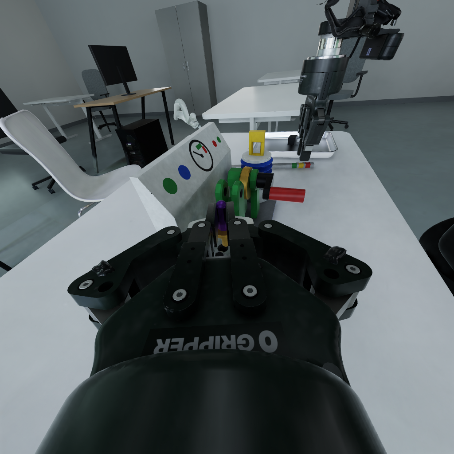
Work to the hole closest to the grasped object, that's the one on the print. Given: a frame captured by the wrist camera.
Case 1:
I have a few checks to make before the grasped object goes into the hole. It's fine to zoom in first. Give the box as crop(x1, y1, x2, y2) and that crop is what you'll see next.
crop(170, 200, 270, 300)
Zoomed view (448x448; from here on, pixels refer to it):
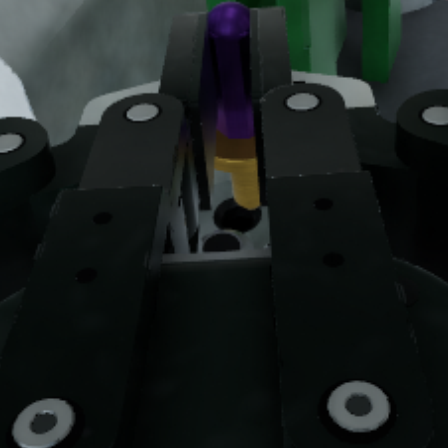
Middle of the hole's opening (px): (237, 215)
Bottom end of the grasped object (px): (251, 202)
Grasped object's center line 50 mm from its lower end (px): (231, 41)
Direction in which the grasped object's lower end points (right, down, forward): [0.07, 0.71, 0.70]
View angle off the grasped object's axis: 39 deg
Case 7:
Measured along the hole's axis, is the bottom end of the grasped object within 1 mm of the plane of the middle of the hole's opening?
No
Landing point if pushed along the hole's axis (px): (255, 231)
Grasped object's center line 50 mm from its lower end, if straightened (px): (226, 36)
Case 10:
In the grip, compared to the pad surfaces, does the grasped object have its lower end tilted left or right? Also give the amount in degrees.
Right, 1 deg
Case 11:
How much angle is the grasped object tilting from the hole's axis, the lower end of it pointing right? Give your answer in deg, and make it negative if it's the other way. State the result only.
-1
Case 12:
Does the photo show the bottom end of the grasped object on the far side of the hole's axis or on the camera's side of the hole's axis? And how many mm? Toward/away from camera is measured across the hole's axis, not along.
Camera's side, 6.4 mm
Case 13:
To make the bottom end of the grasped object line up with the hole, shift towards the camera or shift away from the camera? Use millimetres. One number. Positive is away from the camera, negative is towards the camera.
6.4
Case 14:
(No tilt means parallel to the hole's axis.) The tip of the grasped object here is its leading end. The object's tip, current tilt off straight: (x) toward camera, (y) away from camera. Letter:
y
